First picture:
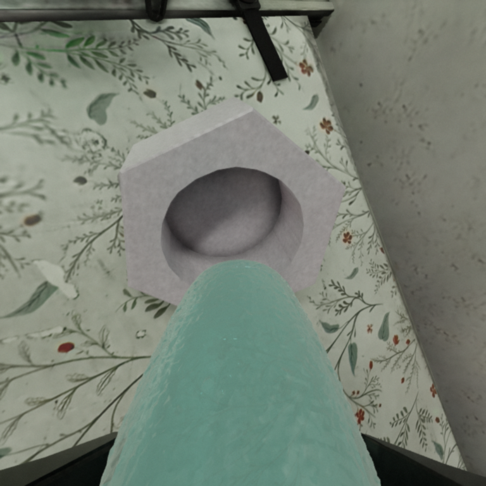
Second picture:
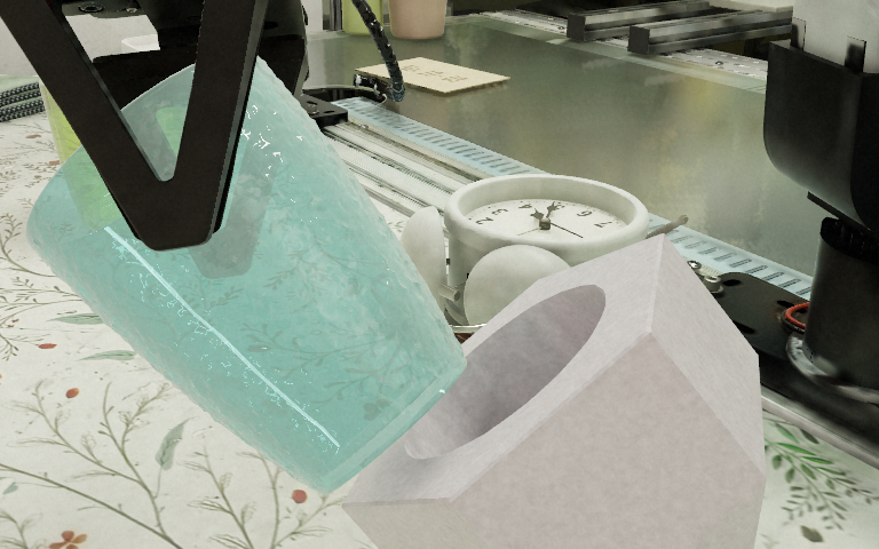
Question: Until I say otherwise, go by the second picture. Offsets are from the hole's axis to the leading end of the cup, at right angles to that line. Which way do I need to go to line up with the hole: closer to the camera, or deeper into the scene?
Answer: Deeper into the scene.
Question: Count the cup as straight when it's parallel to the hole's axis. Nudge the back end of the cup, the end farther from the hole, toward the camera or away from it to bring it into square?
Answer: Toward the camera
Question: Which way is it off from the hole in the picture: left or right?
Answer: Left
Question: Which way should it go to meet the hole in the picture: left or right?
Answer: Right
